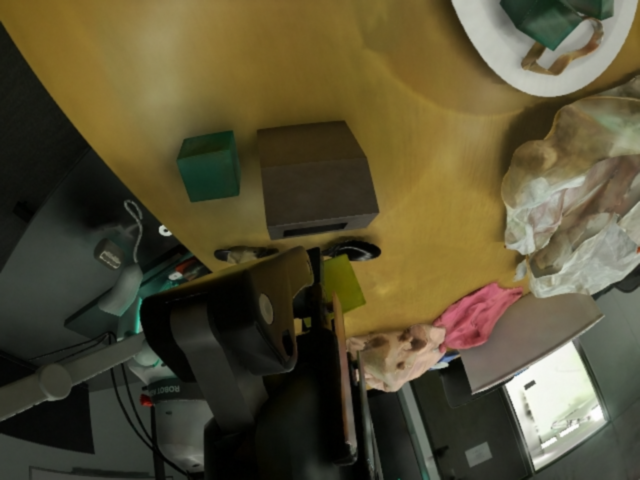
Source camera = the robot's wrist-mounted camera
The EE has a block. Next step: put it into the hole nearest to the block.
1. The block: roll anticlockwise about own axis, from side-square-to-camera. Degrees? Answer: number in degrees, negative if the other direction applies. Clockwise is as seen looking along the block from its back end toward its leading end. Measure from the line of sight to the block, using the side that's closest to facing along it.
3

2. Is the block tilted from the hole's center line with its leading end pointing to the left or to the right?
left

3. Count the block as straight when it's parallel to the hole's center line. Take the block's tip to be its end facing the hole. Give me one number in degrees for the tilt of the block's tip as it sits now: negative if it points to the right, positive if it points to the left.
+12°

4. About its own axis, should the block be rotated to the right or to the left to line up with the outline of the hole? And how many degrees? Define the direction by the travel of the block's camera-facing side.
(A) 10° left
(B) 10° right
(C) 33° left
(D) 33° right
B

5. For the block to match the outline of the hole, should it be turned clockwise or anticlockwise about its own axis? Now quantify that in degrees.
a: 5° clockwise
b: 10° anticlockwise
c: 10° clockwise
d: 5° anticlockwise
c

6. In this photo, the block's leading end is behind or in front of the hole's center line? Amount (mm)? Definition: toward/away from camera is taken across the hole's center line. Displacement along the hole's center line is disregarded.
Unclear from this view: somewhere between 11.0 mm in front and 1.0 mm in front. A closer look or another angle would help.

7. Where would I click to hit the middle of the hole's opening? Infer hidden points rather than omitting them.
[315, 229]

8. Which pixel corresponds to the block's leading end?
[316, 264]

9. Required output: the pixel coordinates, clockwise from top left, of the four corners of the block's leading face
[286, 274], [345, 251], [345, 254], [290, 275]

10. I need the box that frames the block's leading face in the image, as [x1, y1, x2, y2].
[286, 251, 345, 275]

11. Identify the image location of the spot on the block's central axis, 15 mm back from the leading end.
[327, 291]

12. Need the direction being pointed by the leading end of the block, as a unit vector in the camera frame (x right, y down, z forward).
[-0.35, -0.91, 0.19]

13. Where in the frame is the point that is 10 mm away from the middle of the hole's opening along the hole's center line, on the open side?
[317, 247]

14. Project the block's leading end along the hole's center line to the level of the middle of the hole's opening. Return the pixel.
[311, 228]

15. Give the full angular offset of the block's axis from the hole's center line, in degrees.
12°
